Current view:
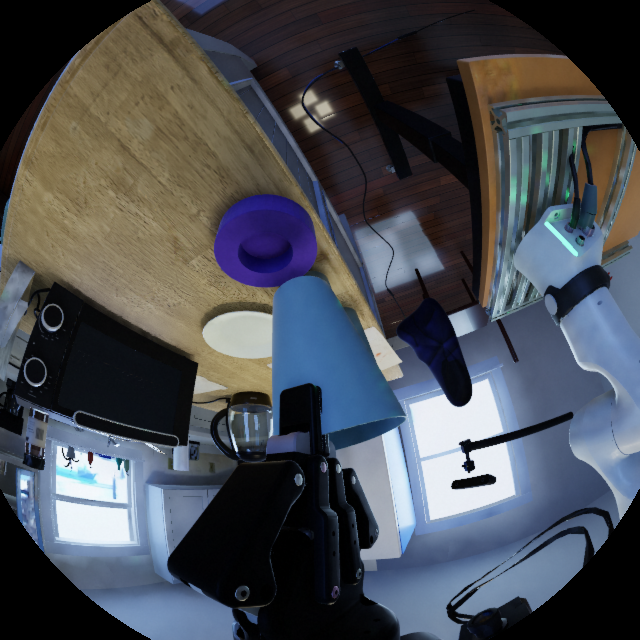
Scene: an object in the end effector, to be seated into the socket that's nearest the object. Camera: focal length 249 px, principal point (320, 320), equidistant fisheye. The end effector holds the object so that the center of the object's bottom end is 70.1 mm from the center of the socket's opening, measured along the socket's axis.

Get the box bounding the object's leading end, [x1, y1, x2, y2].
[273, 274, 330, 315]
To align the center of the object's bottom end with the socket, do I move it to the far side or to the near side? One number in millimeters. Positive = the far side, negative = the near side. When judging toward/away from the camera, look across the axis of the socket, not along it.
10.9
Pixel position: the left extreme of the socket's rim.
(237, 255)
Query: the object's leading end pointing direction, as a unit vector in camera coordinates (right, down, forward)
[-0.24, -0.77, 0.59]
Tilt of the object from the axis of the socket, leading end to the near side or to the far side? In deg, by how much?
Far side, 5°
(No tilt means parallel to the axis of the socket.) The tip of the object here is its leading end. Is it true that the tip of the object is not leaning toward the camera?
Yes
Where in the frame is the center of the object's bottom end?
(302, 296)
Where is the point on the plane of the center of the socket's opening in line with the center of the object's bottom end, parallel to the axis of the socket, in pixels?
(297, 245)
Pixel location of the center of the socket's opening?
(265, 254)
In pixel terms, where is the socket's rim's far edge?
(266, 273)
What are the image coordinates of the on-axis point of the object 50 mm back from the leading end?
(314, 343)
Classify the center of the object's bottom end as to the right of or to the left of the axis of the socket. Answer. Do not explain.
Right
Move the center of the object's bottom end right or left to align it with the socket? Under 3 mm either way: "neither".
Left
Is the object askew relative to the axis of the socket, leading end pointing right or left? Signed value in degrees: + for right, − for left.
-7
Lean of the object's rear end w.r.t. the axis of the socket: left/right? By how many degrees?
Right, 7°
